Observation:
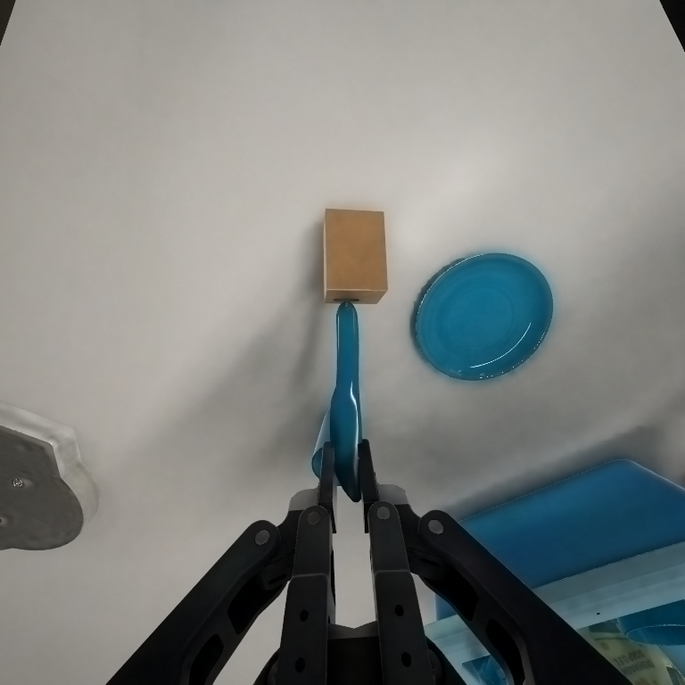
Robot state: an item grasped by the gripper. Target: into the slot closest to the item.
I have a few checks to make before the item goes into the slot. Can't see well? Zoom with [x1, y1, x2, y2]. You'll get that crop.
[290, 280, 400, 390]
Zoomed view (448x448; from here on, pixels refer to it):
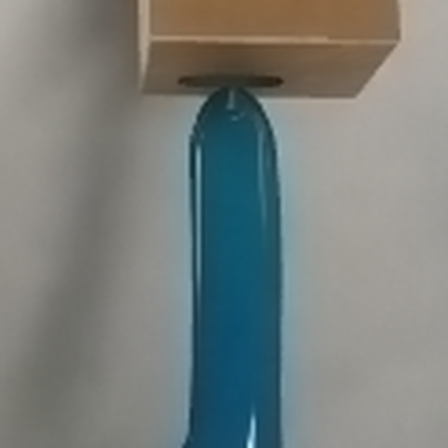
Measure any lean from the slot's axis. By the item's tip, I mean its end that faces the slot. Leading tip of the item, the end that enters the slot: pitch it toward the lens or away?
Away
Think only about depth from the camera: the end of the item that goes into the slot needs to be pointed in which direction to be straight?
Away from the camera
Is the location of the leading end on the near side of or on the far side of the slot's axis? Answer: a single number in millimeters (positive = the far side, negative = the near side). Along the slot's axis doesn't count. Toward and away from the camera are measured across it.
0.7
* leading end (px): [231, 88]
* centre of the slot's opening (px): [230, 81]
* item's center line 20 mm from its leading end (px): [233, 236]
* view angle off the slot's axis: 72 degrees
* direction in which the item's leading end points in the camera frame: [-0.01, -1.00, 0.10]
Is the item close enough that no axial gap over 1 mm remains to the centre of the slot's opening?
yes
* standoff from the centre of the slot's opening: 0.8 mm
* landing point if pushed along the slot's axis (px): [231, 83]
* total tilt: 4 degrees
